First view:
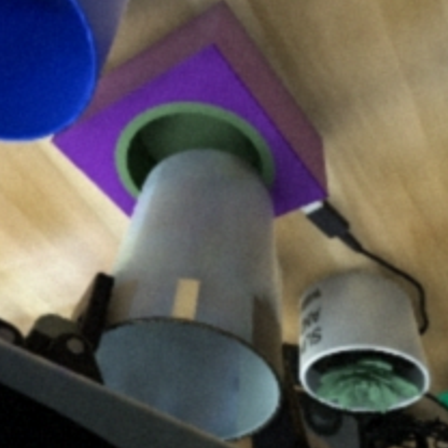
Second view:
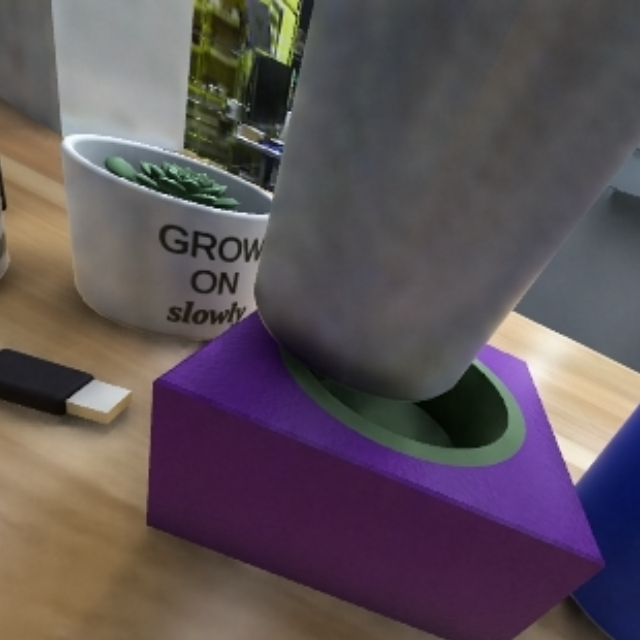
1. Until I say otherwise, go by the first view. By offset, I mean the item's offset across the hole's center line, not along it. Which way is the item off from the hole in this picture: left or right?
right

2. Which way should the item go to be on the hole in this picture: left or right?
left

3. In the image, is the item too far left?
No

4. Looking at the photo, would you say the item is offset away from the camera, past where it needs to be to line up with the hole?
Yes

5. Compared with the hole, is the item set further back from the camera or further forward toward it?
Further back

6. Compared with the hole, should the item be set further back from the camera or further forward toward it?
Further forward

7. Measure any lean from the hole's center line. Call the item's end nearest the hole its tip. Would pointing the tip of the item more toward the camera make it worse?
No
